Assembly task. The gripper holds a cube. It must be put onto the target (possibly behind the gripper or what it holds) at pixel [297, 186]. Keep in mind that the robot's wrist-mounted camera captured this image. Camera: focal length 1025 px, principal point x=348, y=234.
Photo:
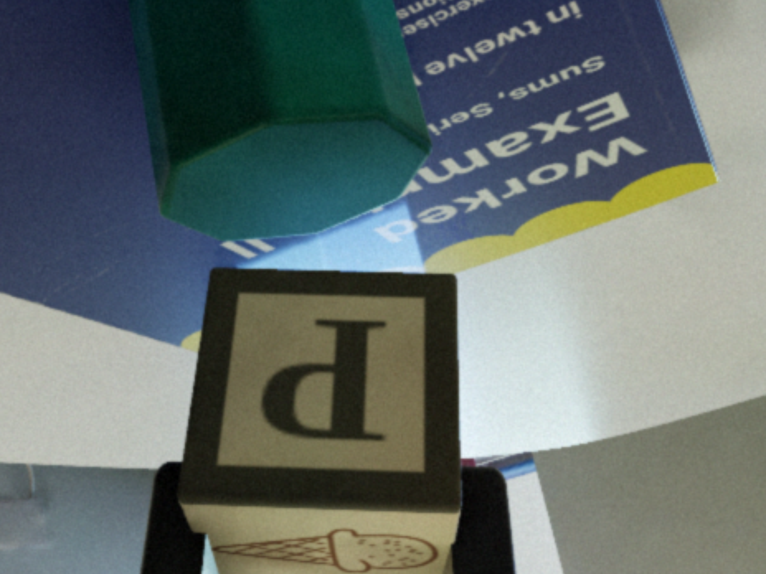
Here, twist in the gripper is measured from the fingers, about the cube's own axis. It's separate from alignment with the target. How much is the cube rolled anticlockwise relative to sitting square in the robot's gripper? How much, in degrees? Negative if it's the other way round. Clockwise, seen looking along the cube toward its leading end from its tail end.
2
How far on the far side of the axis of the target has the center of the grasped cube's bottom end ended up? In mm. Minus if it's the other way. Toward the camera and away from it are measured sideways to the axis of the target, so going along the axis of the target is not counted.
-9
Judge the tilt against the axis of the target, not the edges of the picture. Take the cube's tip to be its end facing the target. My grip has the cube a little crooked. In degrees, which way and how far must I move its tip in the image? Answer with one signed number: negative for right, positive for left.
13°
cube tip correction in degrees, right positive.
-13
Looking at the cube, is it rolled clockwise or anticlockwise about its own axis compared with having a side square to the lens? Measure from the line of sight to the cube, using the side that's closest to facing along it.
anticlockwise
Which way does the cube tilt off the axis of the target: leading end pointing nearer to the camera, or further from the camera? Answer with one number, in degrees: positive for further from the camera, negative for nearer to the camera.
14
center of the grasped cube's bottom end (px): x=336, y=334
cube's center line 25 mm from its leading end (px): x=325, y=523
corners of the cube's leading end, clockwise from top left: x=209, y=264, x=457, y=271, x=442, y=393, x=238, y=386
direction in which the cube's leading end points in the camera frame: [0.04, -0.81, 0.58]
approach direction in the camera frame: [-0.19, -0.90, 0.38]
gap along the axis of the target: 26 mm
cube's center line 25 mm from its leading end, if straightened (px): x=376, y=531
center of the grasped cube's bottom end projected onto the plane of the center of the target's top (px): x=301, y=158
